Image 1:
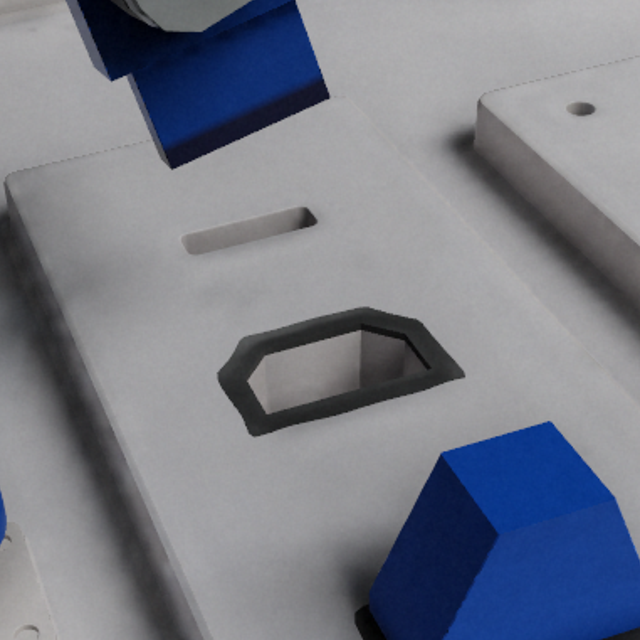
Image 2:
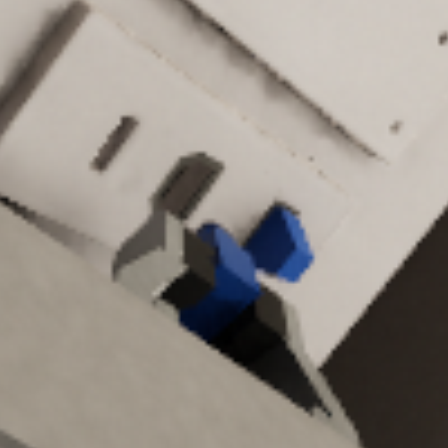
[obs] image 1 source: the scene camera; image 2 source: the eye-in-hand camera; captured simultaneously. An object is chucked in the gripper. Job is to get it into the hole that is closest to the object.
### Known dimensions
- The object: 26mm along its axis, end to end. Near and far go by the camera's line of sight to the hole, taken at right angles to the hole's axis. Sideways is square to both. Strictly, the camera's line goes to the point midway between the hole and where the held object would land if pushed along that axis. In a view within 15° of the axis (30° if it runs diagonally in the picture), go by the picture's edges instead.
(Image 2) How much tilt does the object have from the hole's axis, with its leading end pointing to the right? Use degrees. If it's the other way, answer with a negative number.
16.3

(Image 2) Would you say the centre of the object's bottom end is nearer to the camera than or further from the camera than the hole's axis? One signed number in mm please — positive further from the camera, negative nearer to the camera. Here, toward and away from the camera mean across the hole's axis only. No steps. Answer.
-5.4

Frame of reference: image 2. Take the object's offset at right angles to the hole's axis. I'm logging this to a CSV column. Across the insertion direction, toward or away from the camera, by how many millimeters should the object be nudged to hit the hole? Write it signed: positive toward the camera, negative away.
-5.4

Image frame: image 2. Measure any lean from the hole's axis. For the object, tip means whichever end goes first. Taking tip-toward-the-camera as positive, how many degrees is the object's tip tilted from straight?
-17.3 degrees

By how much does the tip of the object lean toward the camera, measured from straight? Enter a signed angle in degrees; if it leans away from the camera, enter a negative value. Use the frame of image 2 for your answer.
-17.3°
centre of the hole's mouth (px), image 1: [332, 362]
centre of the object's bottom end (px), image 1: [241, 127]
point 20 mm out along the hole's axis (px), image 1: [331, 203]
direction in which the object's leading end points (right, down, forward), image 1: [0.38, 0.86, 0.34]
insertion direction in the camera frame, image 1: [0.09, 0.78, 0.62]
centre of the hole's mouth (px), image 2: [183, 189]
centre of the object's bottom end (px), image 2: [198, 247]
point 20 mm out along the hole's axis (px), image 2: [219, 225]
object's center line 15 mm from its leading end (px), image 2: [203, 281]
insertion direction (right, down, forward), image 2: [-0.48, -0.46, 0.75]
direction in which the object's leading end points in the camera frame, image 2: [-0.09, -0.45, 0.89]
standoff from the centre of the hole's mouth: 26.3 mm
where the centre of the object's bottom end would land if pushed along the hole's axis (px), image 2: [152, 197]
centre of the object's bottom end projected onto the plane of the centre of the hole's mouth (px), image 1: [252, 339]

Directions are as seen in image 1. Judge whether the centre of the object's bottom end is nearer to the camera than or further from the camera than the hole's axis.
further

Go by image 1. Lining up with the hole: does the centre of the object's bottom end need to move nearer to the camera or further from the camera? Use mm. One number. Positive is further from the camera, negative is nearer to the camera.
-4.2
